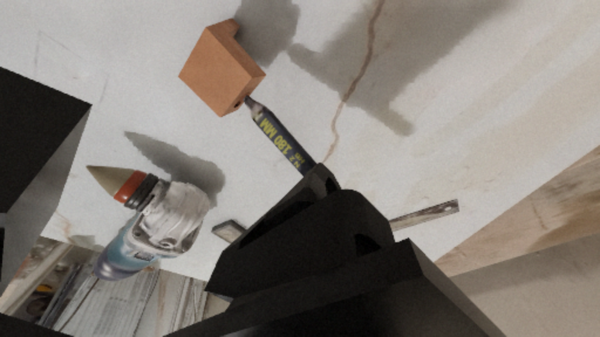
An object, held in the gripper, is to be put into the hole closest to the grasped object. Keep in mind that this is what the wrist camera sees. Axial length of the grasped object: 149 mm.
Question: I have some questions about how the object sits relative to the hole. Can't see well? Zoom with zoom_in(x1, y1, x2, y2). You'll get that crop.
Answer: zoom_in(200, 60, 320, 180)
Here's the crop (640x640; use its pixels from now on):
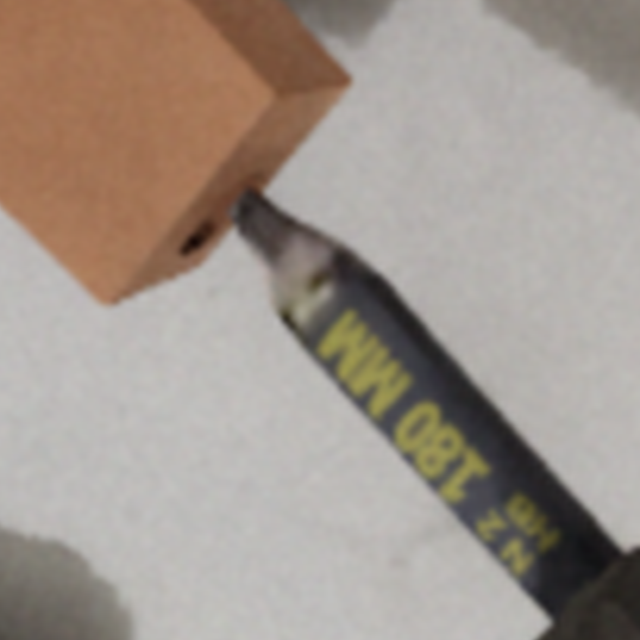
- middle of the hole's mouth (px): [219, 215]
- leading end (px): [239, 199]
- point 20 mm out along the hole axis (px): [336, 335]
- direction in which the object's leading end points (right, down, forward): [-0.66, -0.74, -0.15]
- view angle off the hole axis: 78 degrees
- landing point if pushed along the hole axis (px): [233, 193]
